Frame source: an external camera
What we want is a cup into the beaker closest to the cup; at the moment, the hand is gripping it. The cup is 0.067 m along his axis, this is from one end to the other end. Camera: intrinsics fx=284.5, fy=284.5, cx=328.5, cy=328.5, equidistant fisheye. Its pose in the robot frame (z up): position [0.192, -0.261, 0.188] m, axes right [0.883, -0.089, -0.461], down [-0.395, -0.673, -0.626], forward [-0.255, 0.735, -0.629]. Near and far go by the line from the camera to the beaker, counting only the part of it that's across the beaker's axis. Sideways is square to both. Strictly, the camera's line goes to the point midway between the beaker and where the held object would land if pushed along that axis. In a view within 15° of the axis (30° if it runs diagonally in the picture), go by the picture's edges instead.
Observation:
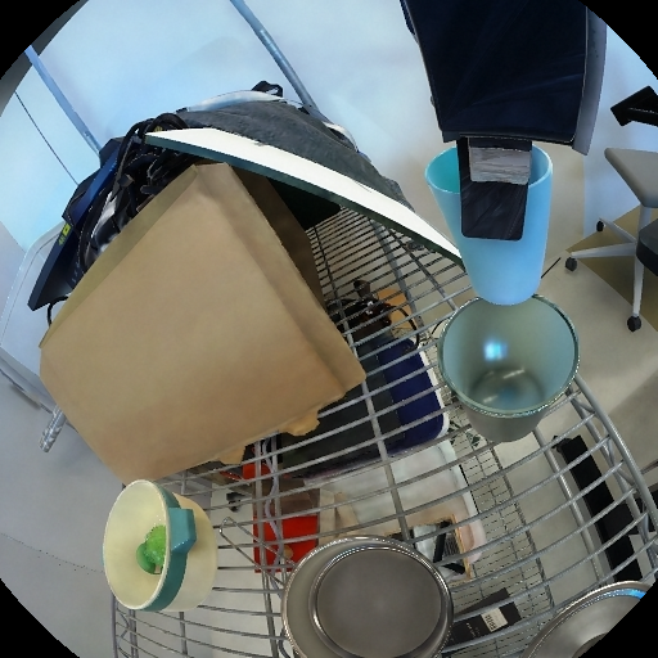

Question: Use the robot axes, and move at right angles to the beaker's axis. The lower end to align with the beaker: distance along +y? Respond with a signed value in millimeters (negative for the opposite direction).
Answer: -31.3

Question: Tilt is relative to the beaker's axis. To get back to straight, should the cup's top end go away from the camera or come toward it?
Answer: Away

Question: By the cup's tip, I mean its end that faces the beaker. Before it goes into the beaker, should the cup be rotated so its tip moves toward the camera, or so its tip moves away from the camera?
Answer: It should be rotated so its tip moves toward the camera.

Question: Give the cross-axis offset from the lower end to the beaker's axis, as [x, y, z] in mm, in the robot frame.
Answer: [-17.1, -31.3, 0.0]

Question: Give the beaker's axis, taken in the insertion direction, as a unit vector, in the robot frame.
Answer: [0.00, 0.00, -1.00]

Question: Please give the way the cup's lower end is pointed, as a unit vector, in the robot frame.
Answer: [0.03, 0.09, -1.00]

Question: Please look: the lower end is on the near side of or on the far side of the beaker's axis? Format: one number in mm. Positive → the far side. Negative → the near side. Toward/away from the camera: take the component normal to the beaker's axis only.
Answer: 35.7

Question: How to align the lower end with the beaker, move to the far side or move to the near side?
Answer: near side
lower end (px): [505, 277]
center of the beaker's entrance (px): [508, 343]
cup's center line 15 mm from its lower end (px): [504, 256]
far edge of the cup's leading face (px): [503, 252]
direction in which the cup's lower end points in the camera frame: [0.48, 0.55, 0.68]
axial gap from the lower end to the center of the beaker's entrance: 10.6 mm
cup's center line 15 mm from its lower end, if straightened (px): [503, 254]
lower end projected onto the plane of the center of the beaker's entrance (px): [506, 291]
